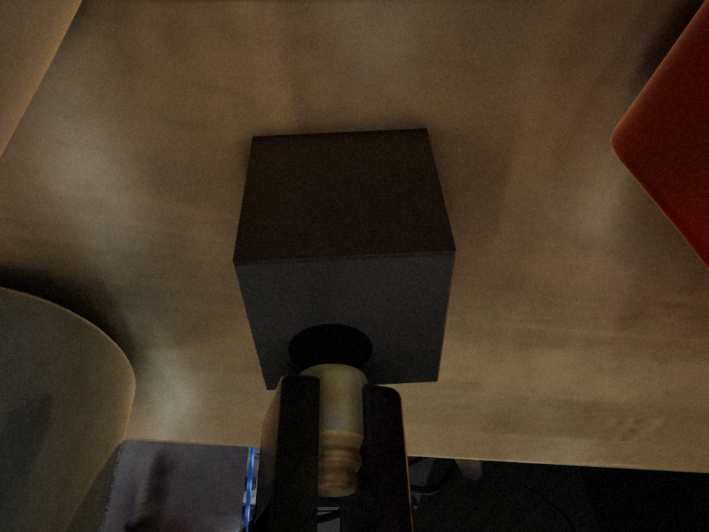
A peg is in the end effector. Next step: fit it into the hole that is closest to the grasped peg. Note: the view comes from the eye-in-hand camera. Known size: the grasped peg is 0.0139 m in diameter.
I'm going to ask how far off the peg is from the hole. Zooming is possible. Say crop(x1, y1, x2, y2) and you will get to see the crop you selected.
crop(190, 250, 460, 520)
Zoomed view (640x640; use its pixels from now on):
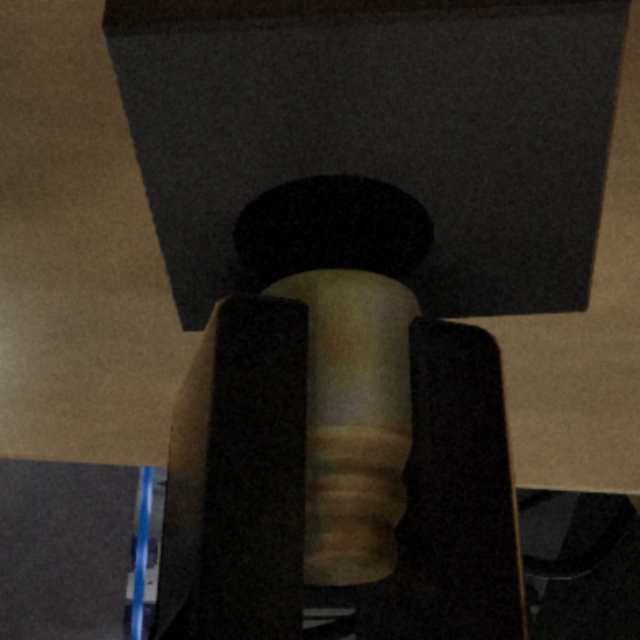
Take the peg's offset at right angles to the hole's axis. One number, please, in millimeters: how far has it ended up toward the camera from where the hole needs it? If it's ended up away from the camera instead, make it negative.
-5 mm
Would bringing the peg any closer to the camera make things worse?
No
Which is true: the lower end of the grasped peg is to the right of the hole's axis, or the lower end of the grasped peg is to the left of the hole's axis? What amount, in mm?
0 mm
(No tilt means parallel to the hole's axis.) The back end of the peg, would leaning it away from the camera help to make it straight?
No
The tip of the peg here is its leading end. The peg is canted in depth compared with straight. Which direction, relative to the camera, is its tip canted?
Toward the camera
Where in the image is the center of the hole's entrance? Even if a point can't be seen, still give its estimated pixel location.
(334, 237)
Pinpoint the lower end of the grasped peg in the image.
(337, 303)
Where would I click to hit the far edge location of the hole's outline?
(334, 294)
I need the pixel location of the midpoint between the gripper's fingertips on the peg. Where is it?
(333, 357)
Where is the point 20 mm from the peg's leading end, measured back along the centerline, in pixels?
(336, 561)
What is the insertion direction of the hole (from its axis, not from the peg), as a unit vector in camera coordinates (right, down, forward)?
[-0.04, -0.71, 0.70]
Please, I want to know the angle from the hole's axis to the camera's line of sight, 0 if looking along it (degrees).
54.1°
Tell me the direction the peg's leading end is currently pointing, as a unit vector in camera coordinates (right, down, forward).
[-0.02, -0.80, 0.60]
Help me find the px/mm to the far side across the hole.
7.4
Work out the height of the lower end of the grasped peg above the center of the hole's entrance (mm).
3 mm
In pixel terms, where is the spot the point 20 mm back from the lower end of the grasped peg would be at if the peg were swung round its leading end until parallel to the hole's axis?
(340, 547)
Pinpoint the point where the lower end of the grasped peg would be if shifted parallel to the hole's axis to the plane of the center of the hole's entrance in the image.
(336, 270)
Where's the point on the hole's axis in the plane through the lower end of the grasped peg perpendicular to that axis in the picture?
(334, 270)
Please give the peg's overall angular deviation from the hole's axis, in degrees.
7.9°
